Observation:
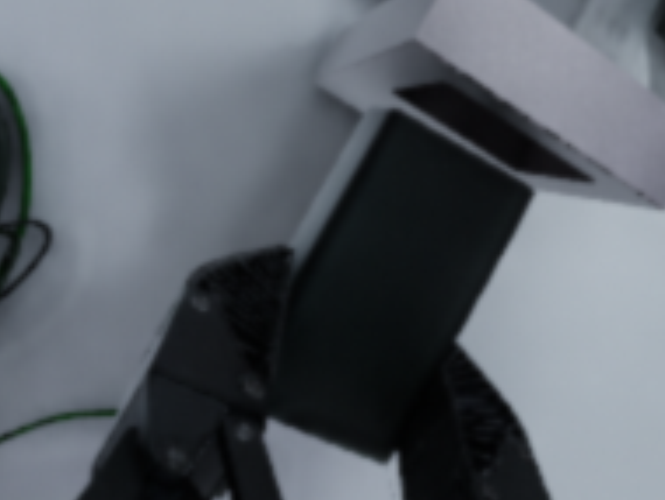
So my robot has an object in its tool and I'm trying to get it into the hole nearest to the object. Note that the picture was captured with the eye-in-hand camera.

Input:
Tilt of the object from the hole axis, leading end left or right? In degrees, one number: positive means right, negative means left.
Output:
1

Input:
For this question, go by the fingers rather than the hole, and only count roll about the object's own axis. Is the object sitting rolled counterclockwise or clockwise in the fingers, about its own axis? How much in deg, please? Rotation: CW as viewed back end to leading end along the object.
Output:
Counterclockwise, 1°

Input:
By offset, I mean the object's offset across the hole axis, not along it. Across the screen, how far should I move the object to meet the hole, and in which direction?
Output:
9.2 mm to the right

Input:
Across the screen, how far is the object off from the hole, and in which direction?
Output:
9.2 mm to the left

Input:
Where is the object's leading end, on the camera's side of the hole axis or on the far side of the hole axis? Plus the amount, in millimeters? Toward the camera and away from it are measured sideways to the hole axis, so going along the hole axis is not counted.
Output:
Hard to tell from this view: somewhere between 6.0 mm to the camera's side and 12.0 mm to the far side. I'd look again from closer, or from another side.

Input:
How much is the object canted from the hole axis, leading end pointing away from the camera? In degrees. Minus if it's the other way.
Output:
-6

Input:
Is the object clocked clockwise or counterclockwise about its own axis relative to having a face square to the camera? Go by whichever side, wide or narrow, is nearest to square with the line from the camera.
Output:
Clockwise

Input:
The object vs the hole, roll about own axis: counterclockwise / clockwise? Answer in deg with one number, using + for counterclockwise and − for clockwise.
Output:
6

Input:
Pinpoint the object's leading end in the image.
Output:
(448, 142)

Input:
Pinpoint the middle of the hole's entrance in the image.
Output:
(488, 134)

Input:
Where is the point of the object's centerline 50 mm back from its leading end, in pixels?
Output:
(368, 288)

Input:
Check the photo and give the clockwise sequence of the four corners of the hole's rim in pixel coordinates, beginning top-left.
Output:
(389, 90), (444, 79), (601, 184), (519, 174)

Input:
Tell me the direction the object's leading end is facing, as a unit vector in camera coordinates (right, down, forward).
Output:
[0.49, -0.87, 0.04]

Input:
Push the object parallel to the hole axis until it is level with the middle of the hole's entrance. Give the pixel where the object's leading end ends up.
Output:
(459, 122)
